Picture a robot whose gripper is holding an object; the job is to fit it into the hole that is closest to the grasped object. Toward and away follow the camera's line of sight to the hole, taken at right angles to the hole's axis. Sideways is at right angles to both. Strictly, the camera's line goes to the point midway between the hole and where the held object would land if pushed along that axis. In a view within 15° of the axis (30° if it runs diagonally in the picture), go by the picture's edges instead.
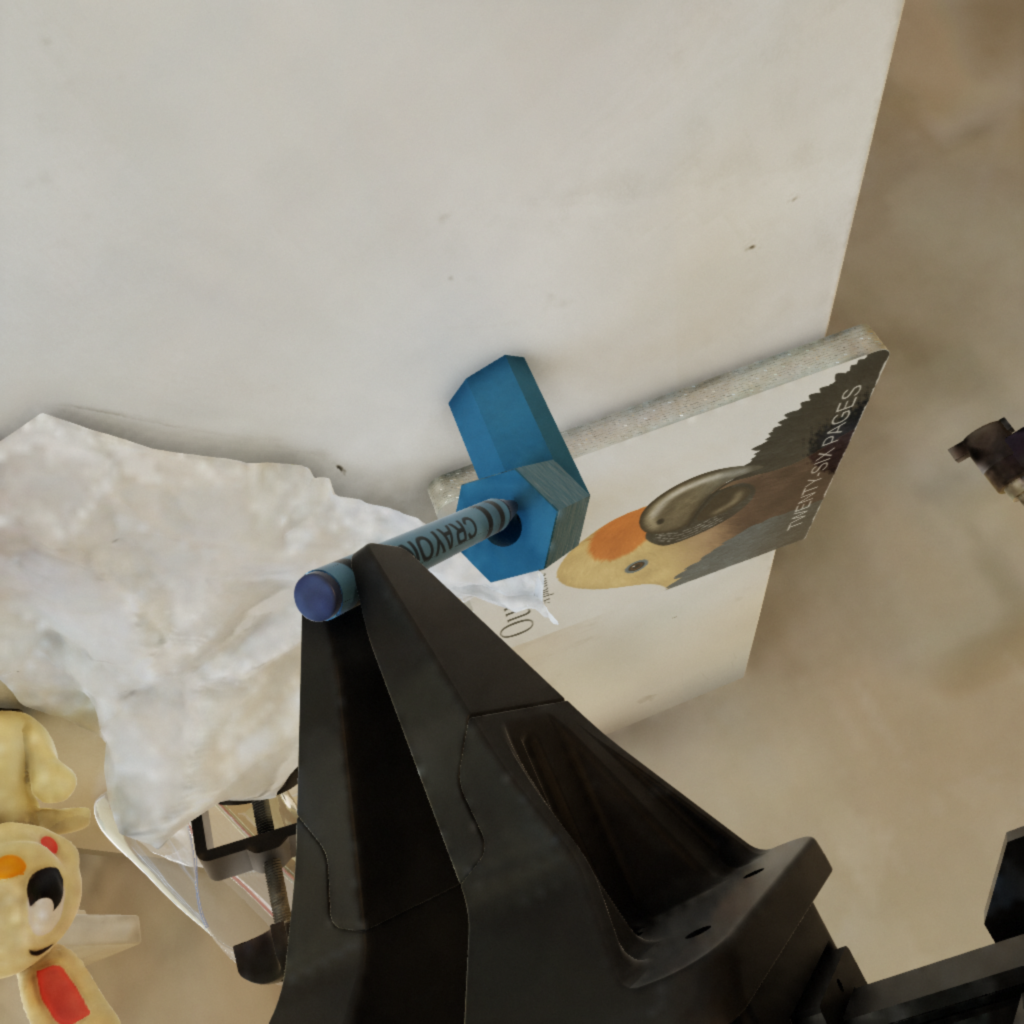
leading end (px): (512, 506)
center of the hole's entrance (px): (502, 526)
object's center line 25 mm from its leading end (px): (472, 525)
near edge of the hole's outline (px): (520, 519)
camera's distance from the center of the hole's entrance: 20.1 cm
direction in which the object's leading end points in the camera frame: [0.34, -0.16, 0.93]
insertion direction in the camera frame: [0.30, -0.12, 0.95]
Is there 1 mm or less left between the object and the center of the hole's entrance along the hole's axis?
yes
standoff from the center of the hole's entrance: 0.8 mm
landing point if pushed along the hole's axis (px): (513, 506)
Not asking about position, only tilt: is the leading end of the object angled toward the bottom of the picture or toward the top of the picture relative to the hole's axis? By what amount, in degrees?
up, 1°
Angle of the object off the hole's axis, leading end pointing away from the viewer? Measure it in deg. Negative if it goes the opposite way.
-3
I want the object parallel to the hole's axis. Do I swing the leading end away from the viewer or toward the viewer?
away
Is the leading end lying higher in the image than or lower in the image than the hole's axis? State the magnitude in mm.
higher, 3.5 mm
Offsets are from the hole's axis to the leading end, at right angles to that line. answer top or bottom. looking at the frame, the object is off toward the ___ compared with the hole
top
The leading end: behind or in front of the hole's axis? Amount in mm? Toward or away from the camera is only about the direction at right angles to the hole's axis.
in front, 4.6 mm
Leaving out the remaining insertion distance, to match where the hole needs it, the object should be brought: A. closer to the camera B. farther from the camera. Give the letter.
B
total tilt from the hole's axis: 4°
